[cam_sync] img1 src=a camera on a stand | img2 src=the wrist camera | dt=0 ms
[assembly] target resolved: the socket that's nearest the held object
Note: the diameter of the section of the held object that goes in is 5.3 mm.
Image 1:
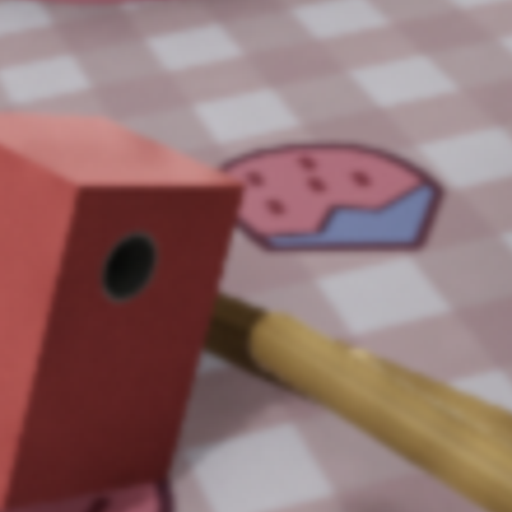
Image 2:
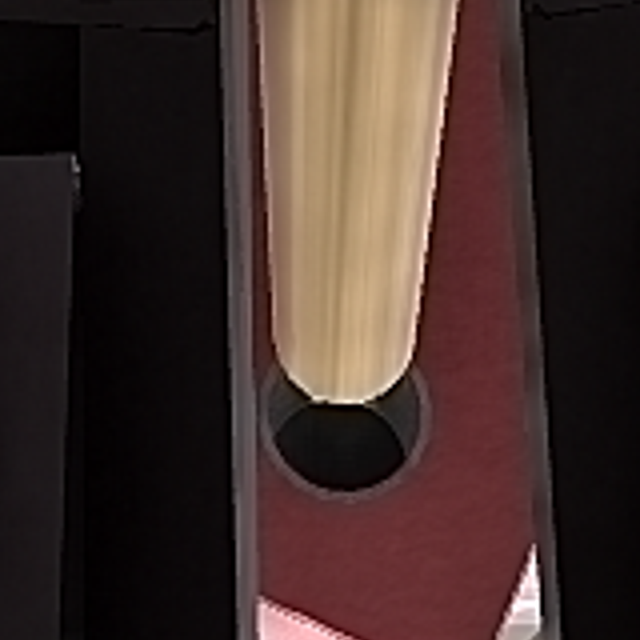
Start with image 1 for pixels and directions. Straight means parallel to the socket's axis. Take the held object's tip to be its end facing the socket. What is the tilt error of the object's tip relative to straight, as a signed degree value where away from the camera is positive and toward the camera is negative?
-4°
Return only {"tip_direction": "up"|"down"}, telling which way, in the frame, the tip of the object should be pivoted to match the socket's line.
{"tip_direction": "down"}
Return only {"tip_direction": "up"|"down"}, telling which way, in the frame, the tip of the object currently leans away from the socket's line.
{"tip_direction": "up"}
